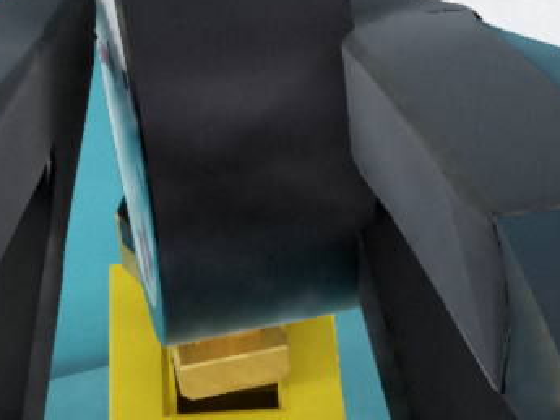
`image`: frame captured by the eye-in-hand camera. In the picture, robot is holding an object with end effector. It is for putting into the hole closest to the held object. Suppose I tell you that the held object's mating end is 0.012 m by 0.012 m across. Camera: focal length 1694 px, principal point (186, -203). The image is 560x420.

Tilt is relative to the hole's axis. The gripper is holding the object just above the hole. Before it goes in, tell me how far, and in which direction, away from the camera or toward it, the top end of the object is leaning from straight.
2 degrees, away from the camera
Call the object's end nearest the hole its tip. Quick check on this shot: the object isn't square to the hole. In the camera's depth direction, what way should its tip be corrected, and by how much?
Away from the camera, 2°
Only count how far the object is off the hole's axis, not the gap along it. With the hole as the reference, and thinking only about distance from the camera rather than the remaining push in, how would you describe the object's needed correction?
Further from the camera
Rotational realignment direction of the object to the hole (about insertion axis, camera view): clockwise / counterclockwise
clockwise
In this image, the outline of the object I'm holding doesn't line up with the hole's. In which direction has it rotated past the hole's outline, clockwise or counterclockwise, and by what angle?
Counterclockwise, 9°.
